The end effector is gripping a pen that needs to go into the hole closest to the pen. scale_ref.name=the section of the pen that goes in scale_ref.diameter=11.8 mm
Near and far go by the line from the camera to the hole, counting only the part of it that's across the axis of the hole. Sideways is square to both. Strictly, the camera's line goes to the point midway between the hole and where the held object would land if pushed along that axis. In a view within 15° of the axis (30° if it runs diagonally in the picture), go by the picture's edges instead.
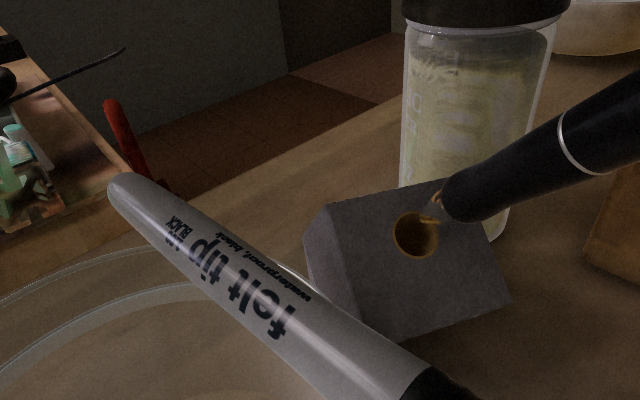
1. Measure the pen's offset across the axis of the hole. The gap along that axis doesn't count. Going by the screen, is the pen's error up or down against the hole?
The error is up on the screen.

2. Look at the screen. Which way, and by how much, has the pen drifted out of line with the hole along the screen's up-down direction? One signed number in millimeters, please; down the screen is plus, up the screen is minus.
-2.8 mm

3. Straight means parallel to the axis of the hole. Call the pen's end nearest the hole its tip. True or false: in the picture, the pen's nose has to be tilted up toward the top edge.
False

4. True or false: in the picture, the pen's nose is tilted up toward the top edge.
True

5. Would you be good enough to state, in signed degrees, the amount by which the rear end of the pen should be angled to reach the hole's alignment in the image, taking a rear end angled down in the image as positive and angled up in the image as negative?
-3°
